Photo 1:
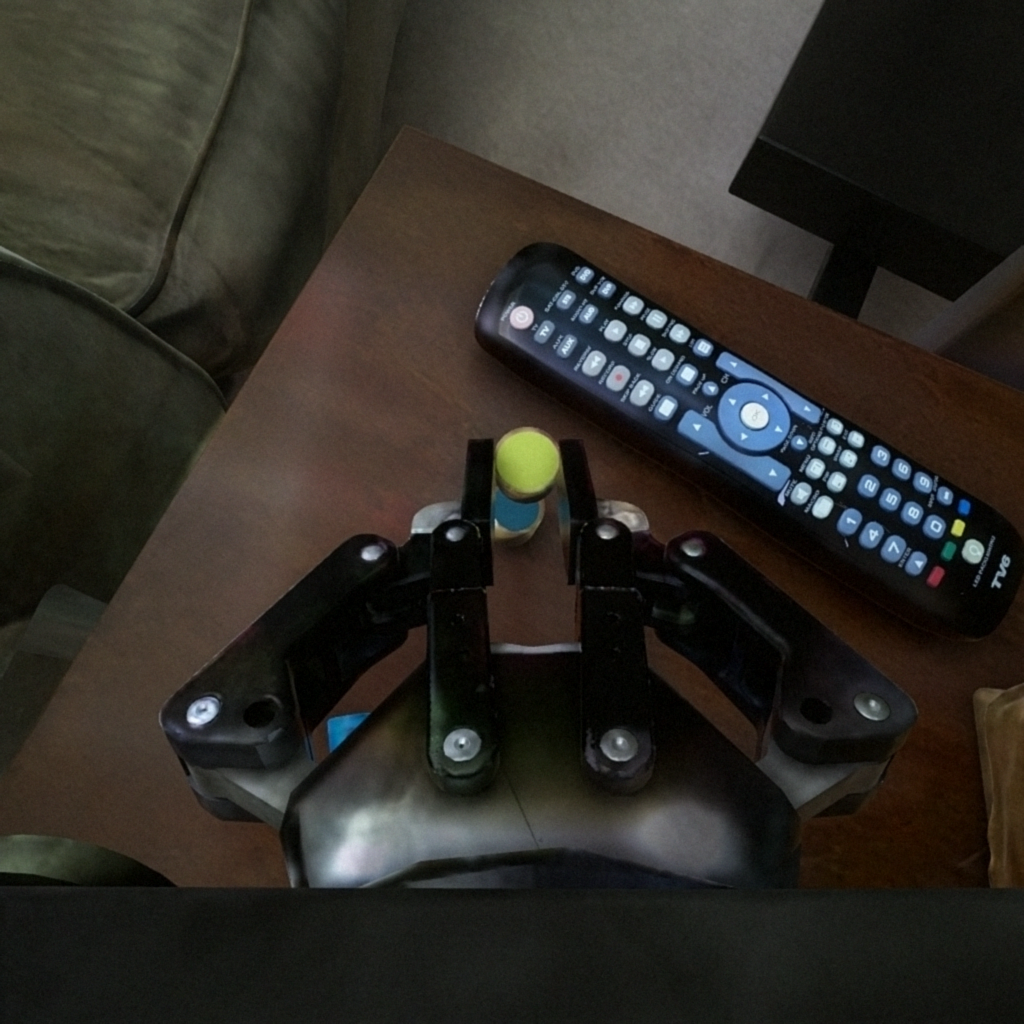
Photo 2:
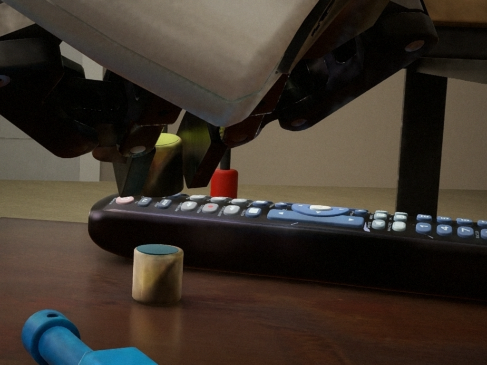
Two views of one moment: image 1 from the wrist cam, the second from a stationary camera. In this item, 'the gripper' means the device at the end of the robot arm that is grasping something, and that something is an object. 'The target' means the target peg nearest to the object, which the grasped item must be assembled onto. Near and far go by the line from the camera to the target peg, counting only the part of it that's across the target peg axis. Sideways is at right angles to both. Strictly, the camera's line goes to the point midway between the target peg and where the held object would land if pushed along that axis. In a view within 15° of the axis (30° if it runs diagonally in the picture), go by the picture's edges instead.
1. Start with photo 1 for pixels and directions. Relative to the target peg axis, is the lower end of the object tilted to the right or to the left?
right
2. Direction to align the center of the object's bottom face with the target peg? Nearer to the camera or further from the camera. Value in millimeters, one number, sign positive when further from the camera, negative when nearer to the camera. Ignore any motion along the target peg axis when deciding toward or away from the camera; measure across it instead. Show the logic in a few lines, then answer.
Photo 1: lower end at (526, 473), target peg at (517, 504)
Photo 2: lower end at (158, 189), target peg at (159, 248)
Let g be the gap along the axis, d the offset away from photo 1's camera, and s the offset to the right in photo 1
s ≈ -1.4 mm
In photo 1 it looks 9.3 mm out along the axis: 0.35 g + 0.94 d + 0.01 s = 9.3
In photo 2 it looks 21.4 mm out along the axis: 0.98 g + 0.21 d - 0.03 s = 21.4
Solving: g = 21.4 mm, d = 1.9 mm
So: -1.9
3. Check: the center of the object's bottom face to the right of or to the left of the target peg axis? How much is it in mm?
left, 1.4 mm
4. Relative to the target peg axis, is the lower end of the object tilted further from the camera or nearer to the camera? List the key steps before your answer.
If it were straight, the object would be seen about 23° from end-on
It's seen about 11° from end-on
Its rear end leans 23 - 11 = 12° nearer to the camera, so its lower end points further from the camera
So: further
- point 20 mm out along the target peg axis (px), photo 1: (527, 482)
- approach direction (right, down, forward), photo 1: [-0.13, 0.31, 0.94]
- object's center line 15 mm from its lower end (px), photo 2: (157, 150)
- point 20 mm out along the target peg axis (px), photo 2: (161, 194)
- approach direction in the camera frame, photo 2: [-0.06, 0.99, 0.13]
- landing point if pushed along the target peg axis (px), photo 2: (155, 246)
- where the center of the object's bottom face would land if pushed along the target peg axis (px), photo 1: (515, 497)
